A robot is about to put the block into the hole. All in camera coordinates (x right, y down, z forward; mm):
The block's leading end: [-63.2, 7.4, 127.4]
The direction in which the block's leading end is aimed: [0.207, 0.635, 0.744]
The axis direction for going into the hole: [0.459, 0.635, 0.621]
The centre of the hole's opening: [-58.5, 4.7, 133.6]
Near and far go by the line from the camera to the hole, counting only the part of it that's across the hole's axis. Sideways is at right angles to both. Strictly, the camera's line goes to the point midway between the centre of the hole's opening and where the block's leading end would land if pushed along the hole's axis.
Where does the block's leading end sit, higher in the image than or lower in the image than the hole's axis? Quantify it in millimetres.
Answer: 7 mm lower
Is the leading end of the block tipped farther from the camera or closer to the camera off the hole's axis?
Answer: Farther
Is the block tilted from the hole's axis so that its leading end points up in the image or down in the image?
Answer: Down
